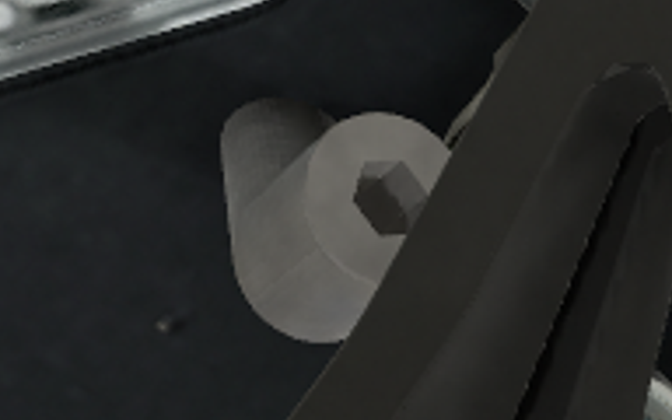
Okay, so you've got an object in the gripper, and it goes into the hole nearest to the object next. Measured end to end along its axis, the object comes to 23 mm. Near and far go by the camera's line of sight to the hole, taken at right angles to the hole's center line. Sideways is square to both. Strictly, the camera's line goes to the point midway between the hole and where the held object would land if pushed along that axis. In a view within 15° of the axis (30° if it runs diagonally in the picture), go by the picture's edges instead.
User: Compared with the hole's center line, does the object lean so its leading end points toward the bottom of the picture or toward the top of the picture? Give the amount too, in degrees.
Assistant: Unclear from this view: probably between 1° down and 30° down. A closer look or another angle would help.
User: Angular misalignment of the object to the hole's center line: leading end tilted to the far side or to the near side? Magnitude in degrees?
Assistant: Unclear from this view: somewhere between 41° to the near side and 12° to the near side. A closer look or another angle would help.
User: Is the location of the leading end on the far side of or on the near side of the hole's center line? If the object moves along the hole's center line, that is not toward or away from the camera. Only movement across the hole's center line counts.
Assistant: near side
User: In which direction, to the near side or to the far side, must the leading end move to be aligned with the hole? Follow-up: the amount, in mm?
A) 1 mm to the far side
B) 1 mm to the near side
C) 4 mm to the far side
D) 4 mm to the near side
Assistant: C
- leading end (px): [450, 145]
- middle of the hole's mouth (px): [391, 197]
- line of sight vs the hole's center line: 32°
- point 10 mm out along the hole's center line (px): [441, 157]
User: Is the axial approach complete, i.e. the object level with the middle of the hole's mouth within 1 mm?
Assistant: no
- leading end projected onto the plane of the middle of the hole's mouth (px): [357, 219]
